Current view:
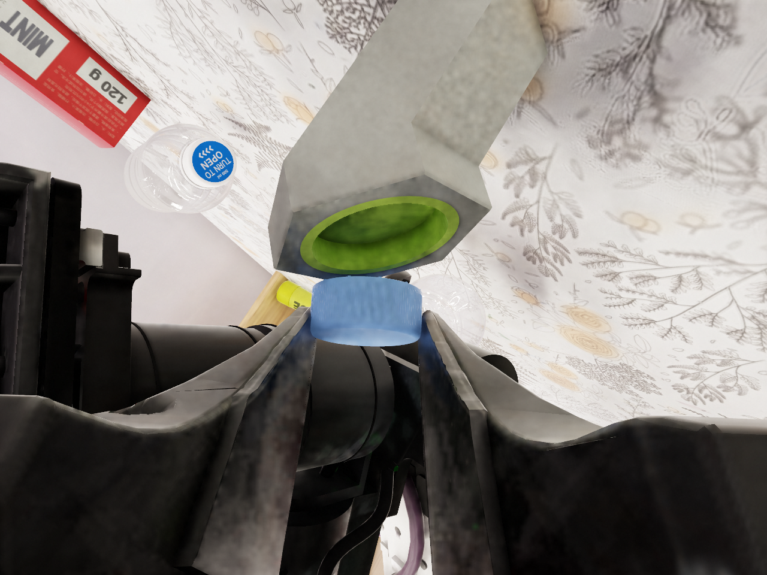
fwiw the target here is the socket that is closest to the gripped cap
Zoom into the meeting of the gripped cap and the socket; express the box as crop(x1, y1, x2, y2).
crop(210, 90, 500, 380)
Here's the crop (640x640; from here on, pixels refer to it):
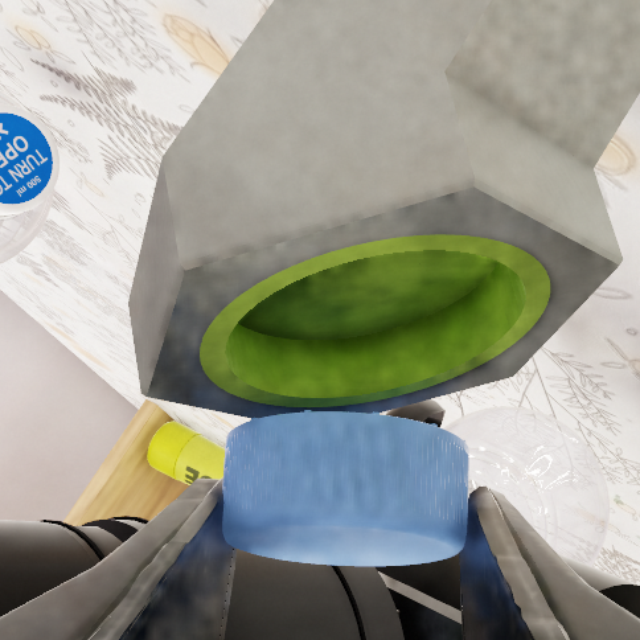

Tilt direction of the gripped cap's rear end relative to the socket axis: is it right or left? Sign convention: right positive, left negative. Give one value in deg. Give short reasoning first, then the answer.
Leading end at (348, 445)
10 mm back along its center line: (344, 518)
If it were straight, that would be at (363, 515)
The difference has a component of 18.9 px left
At about 7.6 px/mm, that's 18.9 / 7.6 = 2.5 mm
Its rear end leans asin(2.5 / 10) = 14° that way, so its leading end points right
Answer: -14

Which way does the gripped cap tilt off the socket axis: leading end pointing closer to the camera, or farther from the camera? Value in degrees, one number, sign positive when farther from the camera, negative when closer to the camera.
-4

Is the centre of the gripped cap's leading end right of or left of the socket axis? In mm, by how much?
6.6 mm left

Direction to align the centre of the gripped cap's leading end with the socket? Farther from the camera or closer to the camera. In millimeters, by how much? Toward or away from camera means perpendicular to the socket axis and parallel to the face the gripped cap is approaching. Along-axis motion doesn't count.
23.6 mm closer

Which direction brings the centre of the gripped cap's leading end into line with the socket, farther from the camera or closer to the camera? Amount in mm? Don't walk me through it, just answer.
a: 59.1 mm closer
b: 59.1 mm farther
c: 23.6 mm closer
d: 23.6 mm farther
c

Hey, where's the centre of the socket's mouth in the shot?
(377, 332)

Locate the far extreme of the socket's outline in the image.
(386, 390)

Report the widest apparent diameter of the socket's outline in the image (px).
307

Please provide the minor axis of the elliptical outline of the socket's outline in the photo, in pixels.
133

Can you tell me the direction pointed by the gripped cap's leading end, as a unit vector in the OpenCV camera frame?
[0.04, -0.96, 0.28]

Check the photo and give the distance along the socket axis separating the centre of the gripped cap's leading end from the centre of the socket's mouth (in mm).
4.2

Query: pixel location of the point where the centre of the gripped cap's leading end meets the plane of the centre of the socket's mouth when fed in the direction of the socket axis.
(342, 417)

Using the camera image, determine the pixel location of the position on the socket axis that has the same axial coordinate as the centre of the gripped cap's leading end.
(384, 365)
